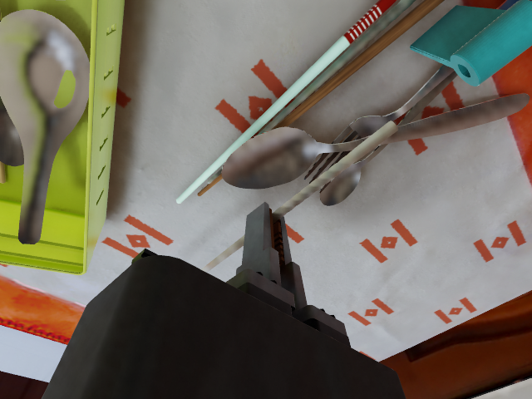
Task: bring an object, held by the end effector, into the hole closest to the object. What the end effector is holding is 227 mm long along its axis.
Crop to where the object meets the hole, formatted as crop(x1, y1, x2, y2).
crop(330, 30, 510, 210)
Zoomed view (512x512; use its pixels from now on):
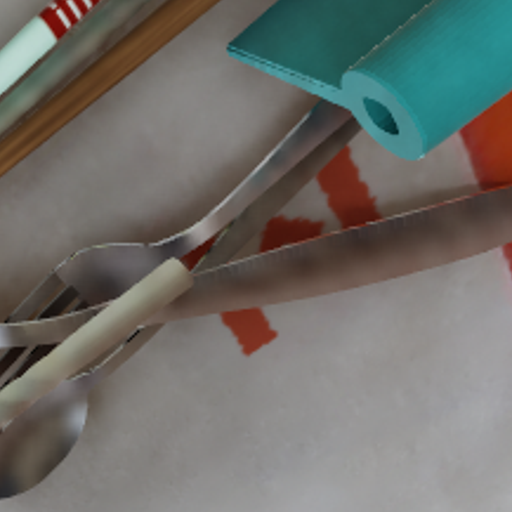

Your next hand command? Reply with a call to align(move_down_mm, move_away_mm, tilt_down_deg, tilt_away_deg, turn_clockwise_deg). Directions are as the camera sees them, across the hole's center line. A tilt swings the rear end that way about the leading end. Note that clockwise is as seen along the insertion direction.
align(0.1, 4.8, 1, 0, 0)
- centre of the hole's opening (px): [380, 116]
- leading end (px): [185, 268]
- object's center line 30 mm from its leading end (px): [40, 378]
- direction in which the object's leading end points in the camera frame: [0.72, -0.58, -0.37]
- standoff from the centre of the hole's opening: 0.0361 m
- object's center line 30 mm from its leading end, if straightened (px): [42, 380]
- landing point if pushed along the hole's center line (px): [390, 108]
